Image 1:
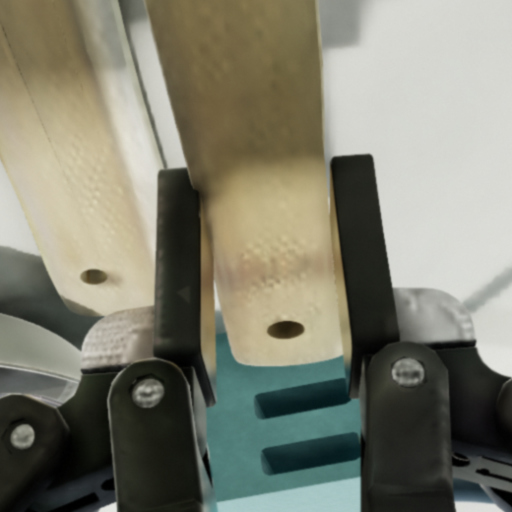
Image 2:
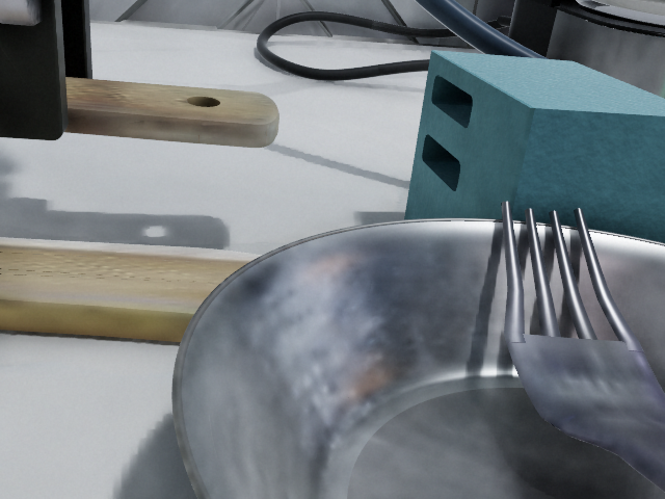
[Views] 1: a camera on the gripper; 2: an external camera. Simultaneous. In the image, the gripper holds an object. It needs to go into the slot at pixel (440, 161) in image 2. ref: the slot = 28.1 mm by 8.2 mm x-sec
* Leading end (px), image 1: [292, 355]
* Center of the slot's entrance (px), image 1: [302, 398]
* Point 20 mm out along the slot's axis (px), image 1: [291, 369]
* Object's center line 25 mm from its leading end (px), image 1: [284, 302]
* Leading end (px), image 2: [278, 120]
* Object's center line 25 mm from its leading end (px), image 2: [179, 113]
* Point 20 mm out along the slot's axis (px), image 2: [369, 158]
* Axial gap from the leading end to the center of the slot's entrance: 44.4 mm
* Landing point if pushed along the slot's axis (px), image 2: [441, 129]
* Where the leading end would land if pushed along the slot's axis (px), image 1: [317, 422]

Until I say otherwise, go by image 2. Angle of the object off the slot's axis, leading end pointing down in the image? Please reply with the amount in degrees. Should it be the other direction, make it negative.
1.1

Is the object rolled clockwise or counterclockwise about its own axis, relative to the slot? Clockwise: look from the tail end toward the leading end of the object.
Clockwise

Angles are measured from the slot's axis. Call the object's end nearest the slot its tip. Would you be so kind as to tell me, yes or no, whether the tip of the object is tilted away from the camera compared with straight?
No

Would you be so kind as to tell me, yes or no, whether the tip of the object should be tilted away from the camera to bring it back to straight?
Yes

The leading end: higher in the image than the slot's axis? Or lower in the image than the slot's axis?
Higher

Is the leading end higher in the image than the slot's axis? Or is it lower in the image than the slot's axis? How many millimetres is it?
8.6 mm higher
